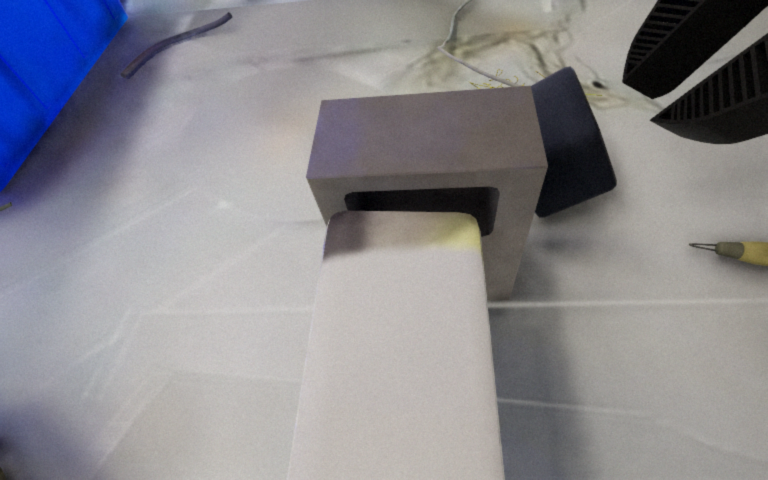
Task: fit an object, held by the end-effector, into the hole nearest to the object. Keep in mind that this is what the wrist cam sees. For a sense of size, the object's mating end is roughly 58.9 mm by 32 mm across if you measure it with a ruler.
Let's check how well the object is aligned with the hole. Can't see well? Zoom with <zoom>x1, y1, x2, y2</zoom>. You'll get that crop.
<zoom>190, 100, 570, 480</zoom>
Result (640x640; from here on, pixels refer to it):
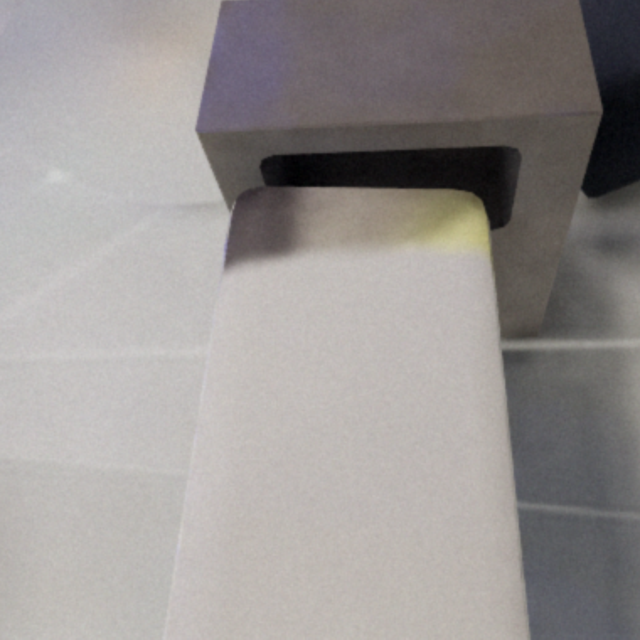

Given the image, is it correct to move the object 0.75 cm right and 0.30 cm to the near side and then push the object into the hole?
No. Twist the object 6° counterclockwise, as seen from its tail end. Then make that move, and push it straight in.

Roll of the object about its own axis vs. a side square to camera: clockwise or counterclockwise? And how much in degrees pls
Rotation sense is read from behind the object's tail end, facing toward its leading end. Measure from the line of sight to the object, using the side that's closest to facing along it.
0°

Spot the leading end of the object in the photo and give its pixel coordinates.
(358, 219)

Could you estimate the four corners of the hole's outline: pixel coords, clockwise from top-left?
(255, 155), (523, 144), (509, 229), (281, 235)

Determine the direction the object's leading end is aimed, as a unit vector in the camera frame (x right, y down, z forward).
[0.04, -0.83, 0.55]

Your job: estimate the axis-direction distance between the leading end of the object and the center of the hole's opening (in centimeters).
0.55 cm

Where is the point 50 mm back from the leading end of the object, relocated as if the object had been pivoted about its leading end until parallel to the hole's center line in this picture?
(351, 419)

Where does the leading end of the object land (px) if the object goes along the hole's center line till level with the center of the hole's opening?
(359, 201)
